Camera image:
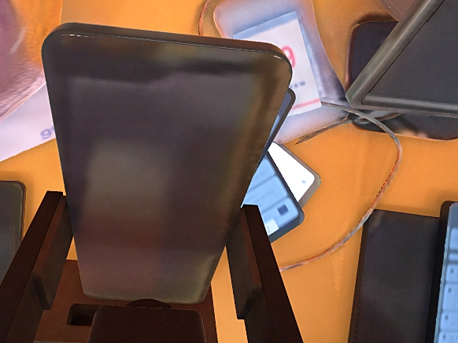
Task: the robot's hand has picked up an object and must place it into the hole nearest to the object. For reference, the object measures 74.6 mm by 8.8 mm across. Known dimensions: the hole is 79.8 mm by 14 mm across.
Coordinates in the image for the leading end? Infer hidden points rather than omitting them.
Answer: [144, 294]

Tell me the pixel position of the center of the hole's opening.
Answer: [128, 316]

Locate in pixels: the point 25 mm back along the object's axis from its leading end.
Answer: [146, 276]

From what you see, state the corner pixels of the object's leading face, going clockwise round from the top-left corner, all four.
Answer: [93, 284], [195, 291], [196, 305], [90, 298]

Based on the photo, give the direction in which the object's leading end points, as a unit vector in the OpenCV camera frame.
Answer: [-0.10, 0.77, 0.63]

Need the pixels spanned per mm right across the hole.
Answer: 1.5

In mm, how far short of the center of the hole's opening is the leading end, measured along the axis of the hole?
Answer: 24.9 mm

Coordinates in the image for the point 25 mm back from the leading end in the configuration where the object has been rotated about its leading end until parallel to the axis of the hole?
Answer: [146, 271]

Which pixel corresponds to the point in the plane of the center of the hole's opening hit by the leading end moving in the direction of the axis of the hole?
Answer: [141, 315]

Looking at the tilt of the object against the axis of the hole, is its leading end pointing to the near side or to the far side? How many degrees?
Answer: Far side, 6°

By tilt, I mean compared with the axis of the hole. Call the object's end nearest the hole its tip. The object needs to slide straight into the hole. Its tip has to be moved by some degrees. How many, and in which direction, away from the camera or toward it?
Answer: 6 degrees, toward the camera.

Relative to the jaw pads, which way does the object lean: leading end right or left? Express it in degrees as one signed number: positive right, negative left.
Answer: 0

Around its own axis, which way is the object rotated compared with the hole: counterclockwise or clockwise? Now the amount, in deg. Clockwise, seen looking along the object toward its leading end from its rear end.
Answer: 0°

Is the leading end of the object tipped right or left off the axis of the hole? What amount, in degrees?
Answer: Right, 1°

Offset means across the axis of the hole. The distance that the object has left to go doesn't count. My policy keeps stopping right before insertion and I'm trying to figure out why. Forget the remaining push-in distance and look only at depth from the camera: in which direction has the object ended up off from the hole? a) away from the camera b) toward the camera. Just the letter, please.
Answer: a
